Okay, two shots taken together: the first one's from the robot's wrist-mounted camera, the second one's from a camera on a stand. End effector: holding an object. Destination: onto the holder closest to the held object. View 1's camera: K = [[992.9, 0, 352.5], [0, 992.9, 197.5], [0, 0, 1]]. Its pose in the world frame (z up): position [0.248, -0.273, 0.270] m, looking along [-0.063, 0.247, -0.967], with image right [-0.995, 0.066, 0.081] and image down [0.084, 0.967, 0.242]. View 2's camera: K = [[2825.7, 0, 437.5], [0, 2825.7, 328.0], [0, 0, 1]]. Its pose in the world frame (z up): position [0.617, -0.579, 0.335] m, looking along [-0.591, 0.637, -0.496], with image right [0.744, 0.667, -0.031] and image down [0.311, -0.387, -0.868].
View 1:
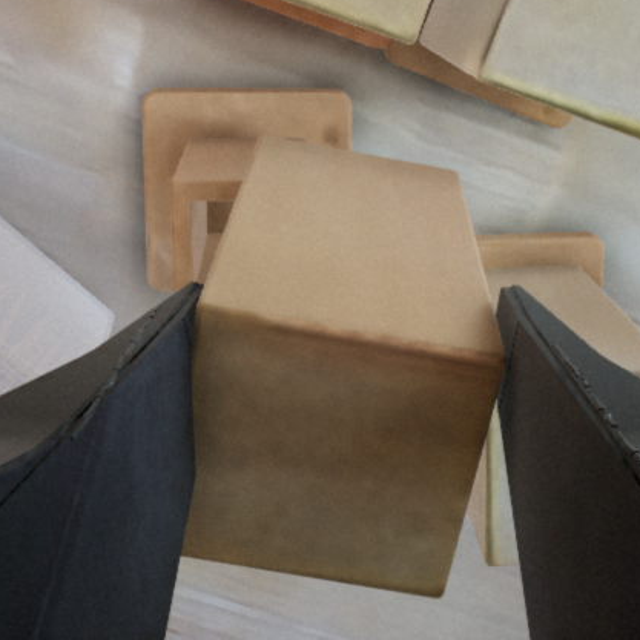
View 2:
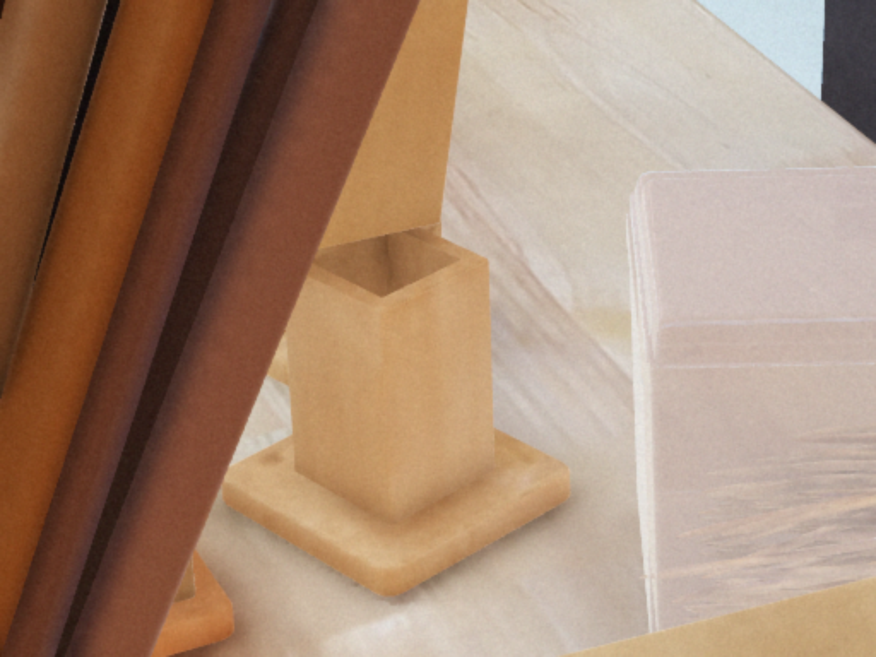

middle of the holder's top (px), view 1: (243, 248)
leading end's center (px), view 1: (342, 245)
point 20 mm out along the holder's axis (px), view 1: (241, 277)
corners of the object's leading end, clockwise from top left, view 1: (258, 133), (460, 169), (419, 348), (230, 316)
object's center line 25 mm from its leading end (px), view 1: (339, 296)
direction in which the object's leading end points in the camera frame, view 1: [0.01, -0.35, 0.94]
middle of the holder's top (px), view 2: (384, 259)
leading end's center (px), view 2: (303, 197)
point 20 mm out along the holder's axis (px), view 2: (380, 172)
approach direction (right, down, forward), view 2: [0.03, 0.87, 0.50]
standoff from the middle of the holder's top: 8 mm
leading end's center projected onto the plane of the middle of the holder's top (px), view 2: (306, 231)
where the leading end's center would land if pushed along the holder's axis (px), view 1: (339, 234)
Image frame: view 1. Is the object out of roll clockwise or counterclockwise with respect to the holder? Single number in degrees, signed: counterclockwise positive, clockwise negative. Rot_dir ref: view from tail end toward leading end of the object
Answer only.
-9
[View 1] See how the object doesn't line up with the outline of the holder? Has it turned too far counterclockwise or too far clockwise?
clockwise
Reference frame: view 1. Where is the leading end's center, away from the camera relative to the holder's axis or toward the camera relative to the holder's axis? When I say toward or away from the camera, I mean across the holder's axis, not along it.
toward
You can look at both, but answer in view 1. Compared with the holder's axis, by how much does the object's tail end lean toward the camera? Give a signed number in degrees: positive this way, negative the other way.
-6
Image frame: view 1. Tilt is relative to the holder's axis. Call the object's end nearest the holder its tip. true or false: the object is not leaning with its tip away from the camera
true
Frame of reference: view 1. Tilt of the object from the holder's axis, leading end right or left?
right
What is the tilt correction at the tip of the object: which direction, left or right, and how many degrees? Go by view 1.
Left, 6°
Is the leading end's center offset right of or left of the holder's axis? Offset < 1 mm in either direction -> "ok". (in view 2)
left
